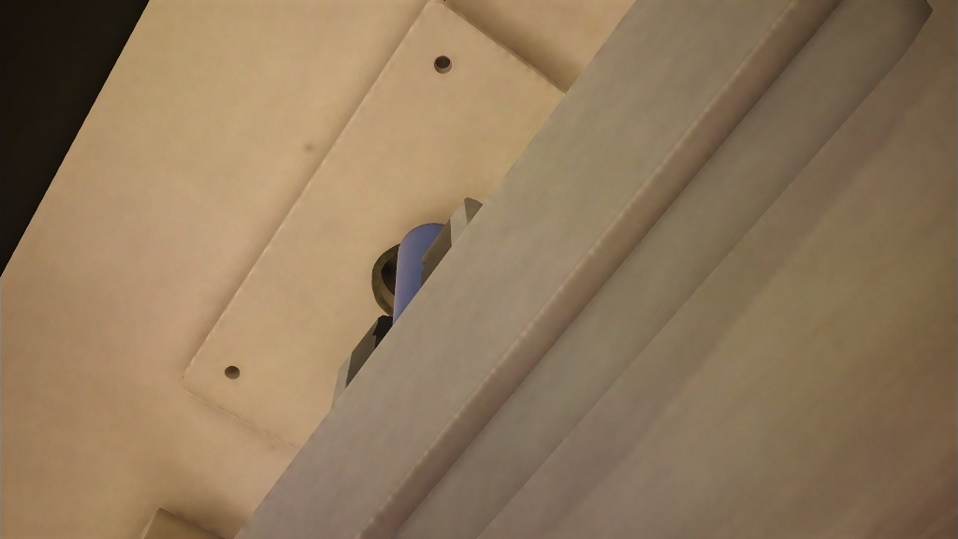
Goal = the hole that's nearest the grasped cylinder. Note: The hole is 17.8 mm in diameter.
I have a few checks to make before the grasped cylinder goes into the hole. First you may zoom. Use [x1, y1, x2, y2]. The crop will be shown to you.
[360, 100, 600, 340]
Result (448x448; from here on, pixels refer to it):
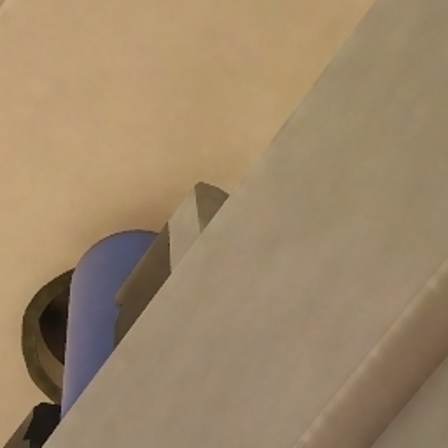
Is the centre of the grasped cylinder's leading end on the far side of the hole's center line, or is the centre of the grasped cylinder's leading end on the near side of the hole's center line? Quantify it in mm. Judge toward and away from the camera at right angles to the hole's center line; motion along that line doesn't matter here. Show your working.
Leading end at [137, 290], hole at [106, 342]
Gap along the axis ≈ 5.6 mm
Pushed straight in, it lands at [137, 273]
Its miss has a component of 70.3 px to the near side
Scale that way ≈ 7.39 px/mm
Offset = 70.3 / 7.39 = 9.5 mm
=> near side, 9.5 mm
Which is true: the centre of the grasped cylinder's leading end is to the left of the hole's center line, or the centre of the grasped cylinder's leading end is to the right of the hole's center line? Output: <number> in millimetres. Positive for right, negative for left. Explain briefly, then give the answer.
Leading end at [137, 290], hole at [106, 342]
Gap along the axis ≈ 5.6 mm
Pushed straight in, it lands at [137, 273]
Its miss has a component of 28.8 px right
Scale that way ≈ 8.05 px/mm
Offset = 28.8 / 8.05 = 3.6 mm
=> 3.6
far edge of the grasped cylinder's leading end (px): [135, 350]
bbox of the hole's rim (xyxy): [34, 276, 177, 406]
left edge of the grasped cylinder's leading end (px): [70, 289]
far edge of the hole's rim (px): [105, 406]
